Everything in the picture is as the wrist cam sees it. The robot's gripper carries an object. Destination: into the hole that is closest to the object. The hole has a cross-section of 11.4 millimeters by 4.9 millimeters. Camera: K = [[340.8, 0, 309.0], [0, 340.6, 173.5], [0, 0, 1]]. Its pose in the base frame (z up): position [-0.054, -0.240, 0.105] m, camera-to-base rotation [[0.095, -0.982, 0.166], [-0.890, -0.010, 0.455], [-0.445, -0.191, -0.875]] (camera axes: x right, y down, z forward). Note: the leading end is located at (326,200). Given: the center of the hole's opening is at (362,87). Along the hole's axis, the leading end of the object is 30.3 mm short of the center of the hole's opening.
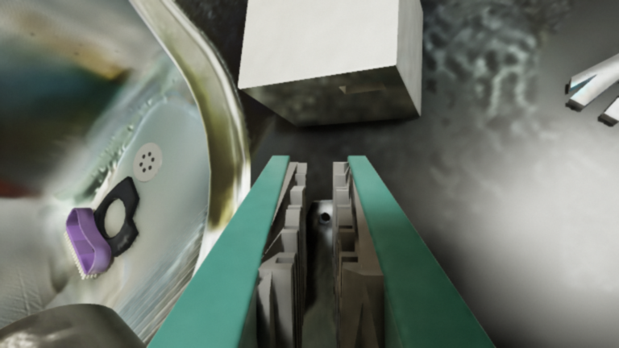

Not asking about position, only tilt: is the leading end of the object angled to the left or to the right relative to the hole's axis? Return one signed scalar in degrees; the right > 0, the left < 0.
1
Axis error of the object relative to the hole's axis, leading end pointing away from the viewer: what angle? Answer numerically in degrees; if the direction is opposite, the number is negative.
-14
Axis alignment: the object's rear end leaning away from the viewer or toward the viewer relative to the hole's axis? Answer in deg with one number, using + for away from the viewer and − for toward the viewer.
14
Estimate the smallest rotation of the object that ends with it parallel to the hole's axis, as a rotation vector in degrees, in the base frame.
[0, 13, 6]
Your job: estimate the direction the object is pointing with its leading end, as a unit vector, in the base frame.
[0.97, -0.08, 0.22]
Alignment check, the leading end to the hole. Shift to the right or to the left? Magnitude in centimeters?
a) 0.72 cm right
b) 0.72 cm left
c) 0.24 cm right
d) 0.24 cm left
a
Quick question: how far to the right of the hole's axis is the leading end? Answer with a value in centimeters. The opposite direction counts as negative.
-0.72
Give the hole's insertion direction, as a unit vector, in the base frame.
[1.00, 0.02, 0.00]
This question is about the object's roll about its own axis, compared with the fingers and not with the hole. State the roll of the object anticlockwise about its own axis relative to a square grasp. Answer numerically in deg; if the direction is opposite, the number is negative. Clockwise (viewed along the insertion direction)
13
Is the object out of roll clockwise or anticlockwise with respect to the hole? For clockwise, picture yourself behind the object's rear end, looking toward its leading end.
clockwise
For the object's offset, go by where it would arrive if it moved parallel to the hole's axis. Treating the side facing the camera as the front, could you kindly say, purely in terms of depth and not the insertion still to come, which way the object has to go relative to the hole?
Toward the back
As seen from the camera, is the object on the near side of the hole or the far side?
near
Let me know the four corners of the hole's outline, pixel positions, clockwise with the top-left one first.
(338,86), (381,81), (386,89), (345,94)
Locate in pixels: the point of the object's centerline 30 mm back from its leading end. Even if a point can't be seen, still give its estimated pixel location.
(318,320)
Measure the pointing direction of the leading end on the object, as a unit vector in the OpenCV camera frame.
[0.07, -1.00, -0.07]
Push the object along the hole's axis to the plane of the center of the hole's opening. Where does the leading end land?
(334,82)
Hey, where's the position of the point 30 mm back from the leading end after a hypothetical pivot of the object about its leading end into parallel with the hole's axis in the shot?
(317,332)
